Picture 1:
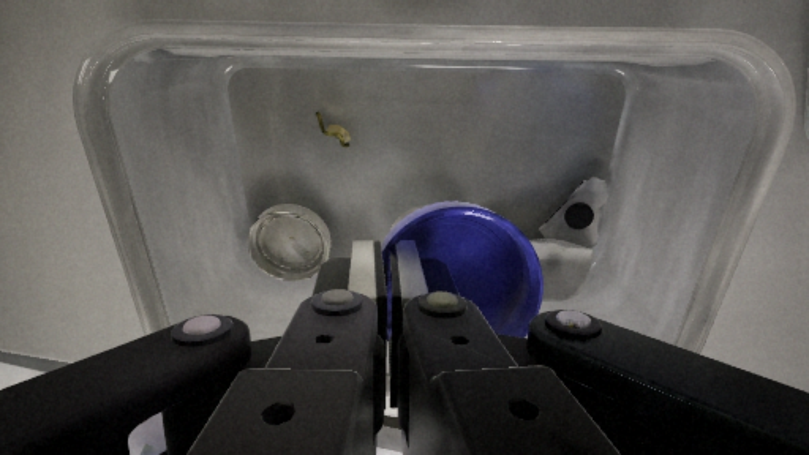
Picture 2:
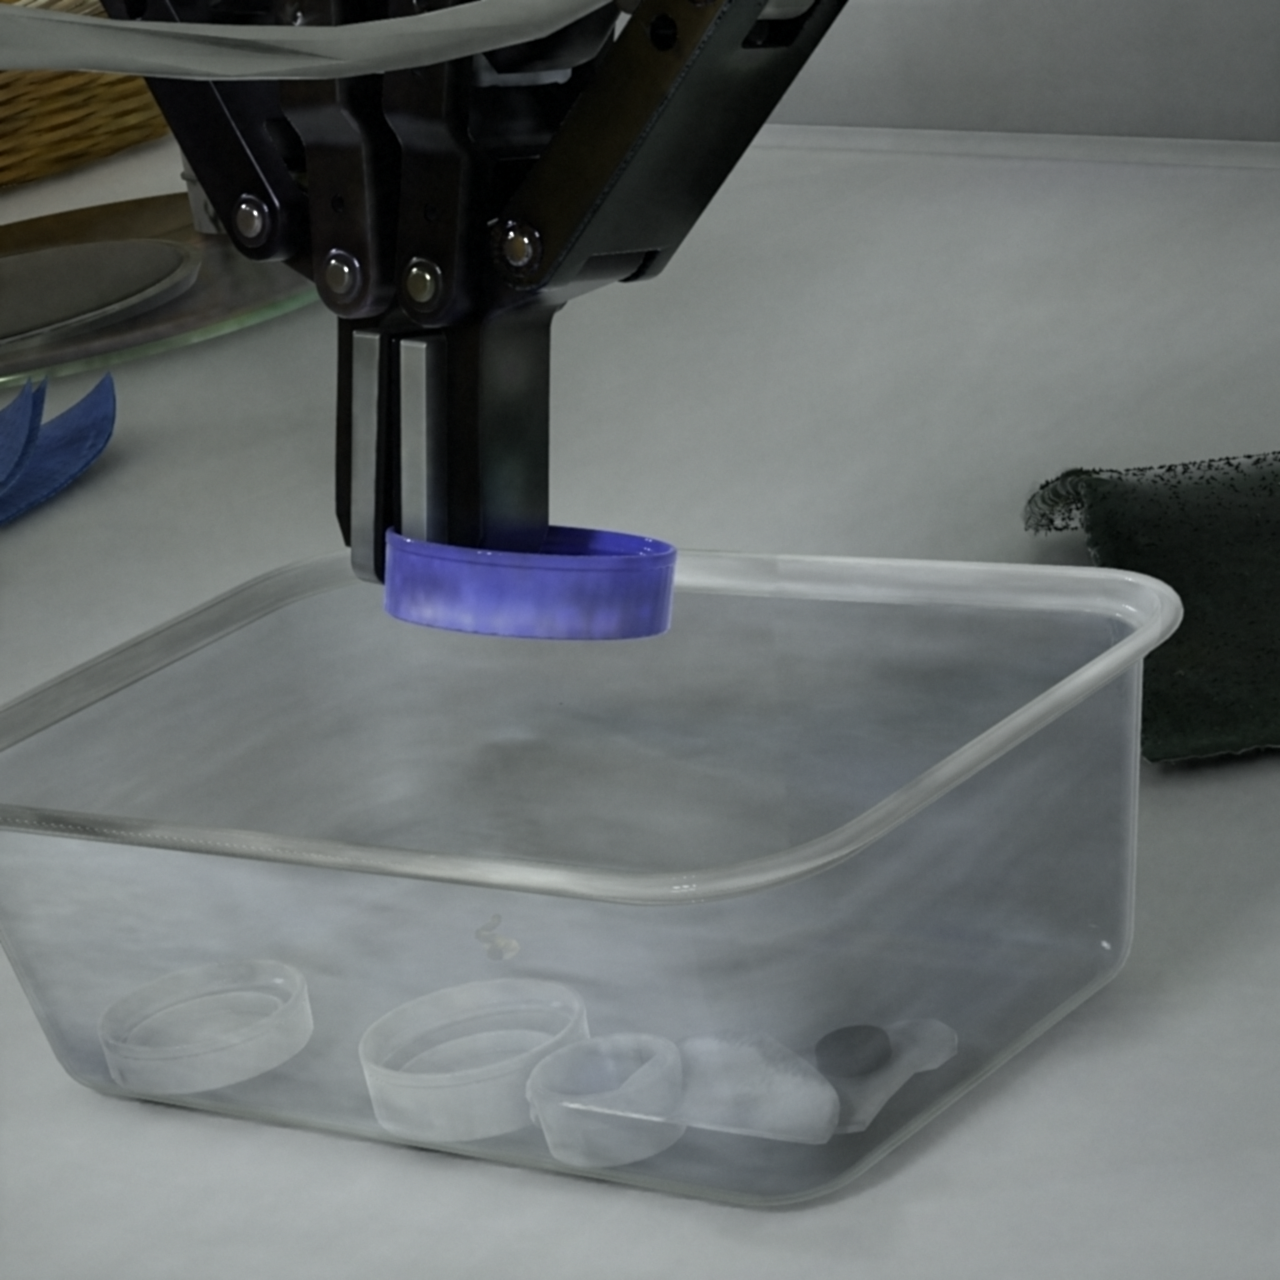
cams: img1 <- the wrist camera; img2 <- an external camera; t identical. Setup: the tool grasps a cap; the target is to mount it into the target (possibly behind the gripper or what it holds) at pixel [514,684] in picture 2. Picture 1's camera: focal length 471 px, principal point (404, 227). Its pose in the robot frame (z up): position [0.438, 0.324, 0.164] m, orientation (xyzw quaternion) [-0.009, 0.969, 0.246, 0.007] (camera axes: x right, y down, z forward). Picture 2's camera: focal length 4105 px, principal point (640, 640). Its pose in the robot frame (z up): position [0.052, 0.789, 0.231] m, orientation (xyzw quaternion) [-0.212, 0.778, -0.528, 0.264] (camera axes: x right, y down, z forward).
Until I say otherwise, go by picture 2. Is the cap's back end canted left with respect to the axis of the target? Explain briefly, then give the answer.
Leading end at (527, 620)
10 mm back along its center line: (531, 548)
If it were straight, that would be at (512, 552)
The difference has a component of 19.2 px right
At about 7.23 px/mm, that's 19.2 / 7.23 = 2.7 mm
Its back end leans asin(2.7 / 10) = 16° that way, so its leading end points left
Answer: no
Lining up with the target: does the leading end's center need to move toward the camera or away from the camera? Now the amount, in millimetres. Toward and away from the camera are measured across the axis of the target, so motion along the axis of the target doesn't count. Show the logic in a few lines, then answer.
Picture 2: leading end at (527, 620), target at (514, 684)
Picture 1: leading end at (450, 277), target at (425, 251)
Let g be the gap along the axis, d the offset away from picture 2's camera, and s the offset to the right in picture 2
s ≈ 3.6 mm
In picture 2 it looks 8.4 mm out along the axis: 0.95 g + 0.31 d = 8.4
In picture 1 it looks 7.0 mm out along the axis: 0.52 g - 0.66 d - 0.54 s = 7.0
Solving: g = 10.6 mm, d = -5.2 mm
Answer: 5.2 mm away
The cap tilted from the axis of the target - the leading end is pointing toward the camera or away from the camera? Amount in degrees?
9° toward
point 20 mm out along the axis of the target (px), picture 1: (427, 295)
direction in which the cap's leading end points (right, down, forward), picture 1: [-0.07, -0.19, 0.98]
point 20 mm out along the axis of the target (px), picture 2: (486, 550)
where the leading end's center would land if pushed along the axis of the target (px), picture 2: (541, 690)
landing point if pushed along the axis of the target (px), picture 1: (447, 256)
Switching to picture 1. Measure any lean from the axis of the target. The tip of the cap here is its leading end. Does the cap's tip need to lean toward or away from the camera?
It needs to lean toward the camera.
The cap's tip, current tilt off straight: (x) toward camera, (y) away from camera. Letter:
y
